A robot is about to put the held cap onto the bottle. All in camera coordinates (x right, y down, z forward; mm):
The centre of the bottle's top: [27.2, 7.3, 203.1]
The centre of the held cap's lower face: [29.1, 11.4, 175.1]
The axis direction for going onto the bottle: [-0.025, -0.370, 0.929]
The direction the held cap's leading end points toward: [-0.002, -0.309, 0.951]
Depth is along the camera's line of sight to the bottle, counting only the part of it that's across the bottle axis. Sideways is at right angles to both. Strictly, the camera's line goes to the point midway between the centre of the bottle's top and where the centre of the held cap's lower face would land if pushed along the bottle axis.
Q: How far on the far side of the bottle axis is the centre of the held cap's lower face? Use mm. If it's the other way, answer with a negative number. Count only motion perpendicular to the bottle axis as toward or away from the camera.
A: -5.5
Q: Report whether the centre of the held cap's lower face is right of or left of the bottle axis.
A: right
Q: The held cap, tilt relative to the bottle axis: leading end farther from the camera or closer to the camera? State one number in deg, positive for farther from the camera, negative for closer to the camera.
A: 4
